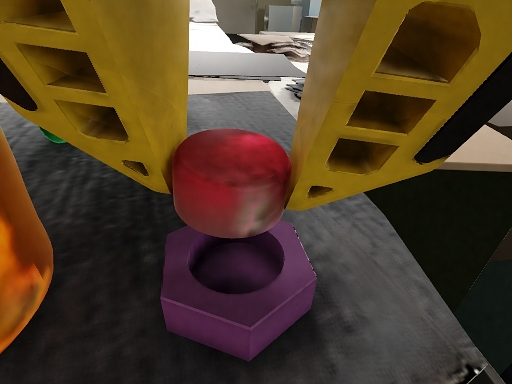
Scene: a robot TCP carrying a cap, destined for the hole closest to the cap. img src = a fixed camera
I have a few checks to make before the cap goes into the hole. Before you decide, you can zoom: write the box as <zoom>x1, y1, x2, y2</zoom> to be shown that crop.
<zoom>100, 120, 350, 370</zoom>
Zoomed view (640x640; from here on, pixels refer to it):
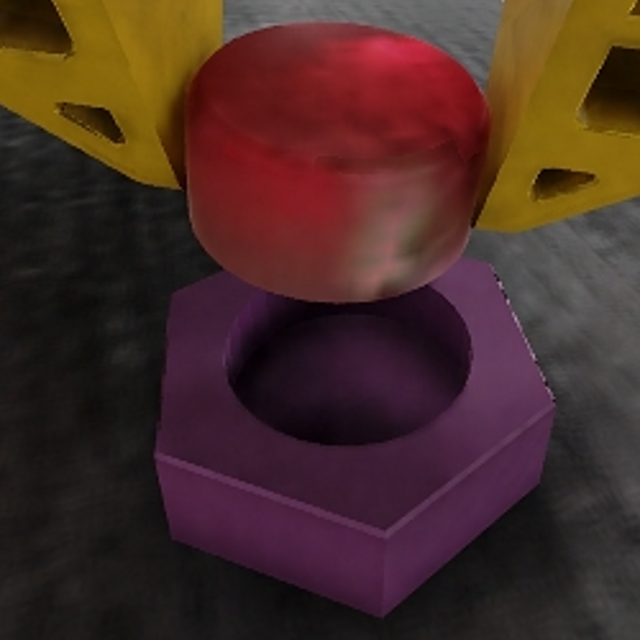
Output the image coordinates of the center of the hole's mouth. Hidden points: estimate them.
[349, 343]
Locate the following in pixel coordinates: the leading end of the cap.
[333, 209]
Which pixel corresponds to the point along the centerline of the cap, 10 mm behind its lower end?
[339, 138]
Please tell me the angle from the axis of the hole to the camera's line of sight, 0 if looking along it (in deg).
45.0
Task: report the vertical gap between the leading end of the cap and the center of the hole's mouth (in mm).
24.7
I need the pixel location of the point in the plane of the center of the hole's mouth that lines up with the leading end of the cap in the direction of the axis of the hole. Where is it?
[334, 360]
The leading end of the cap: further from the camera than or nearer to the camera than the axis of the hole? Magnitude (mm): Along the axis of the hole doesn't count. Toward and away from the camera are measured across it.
3.2 mm nearer
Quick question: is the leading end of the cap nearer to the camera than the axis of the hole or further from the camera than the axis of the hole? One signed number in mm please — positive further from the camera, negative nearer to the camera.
-3.2
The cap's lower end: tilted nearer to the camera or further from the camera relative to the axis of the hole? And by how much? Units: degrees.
3.5 degrees further
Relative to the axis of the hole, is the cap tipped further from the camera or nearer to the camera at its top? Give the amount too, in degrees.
3.5 degrees nearer
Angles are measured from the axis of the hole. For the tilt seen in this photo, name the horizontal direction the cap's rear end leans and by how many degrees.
Right, 4.7°
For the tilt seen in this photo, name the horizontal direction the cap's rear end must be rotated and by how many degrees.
Left, 4.7°
